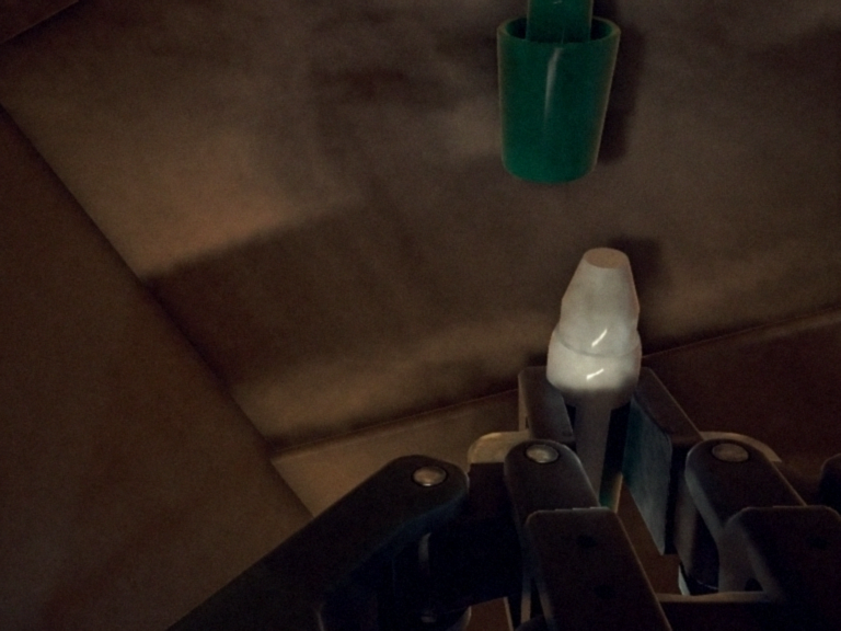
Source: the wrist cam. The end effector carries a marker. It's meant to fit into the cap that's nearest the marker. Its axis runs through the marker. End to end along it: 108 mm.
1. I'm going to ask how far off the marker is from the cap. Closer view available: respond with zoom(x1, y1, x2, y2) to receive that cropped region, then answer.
zoom(410, 20, 840, 450)
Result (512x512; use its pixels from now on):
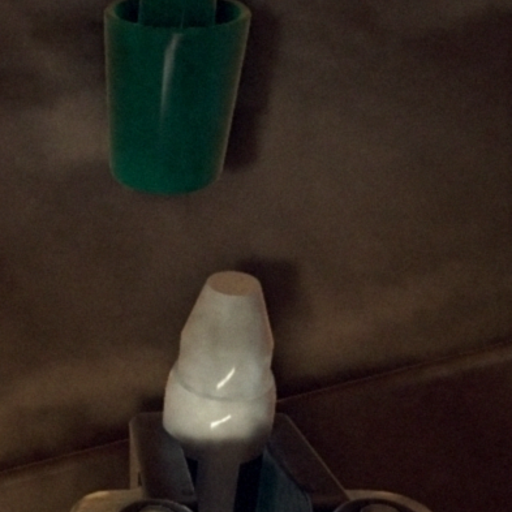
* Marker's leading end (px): [233, 283]
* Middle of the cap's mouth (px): [165, 170]
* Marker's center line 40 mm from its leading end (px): [209, 484]
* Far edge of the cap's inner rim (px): [168, 150]
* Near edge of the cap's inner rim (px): [161, 191]
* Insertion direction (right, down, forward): [-0.02, -0.82, -0.57]
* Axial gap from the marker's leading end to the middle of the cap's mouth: 17 mm
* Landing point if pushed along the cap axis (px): [246, 180]
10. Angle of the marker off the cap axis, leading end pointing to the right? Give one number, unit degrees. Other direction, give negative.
0
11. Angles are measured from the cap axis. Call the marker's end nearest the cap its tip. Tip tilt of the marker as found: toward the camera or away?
As found, the tip is tilted 3° away from the camera.
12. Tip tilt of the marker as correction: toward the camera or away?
As correction, the tip should be tilted 3° toward the camera.
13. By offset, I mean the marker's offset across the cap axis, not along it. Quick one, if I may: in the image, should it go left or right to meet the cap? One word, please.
left
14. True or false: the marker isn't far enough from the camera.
True
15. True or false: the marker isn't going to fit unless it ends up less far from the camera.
False
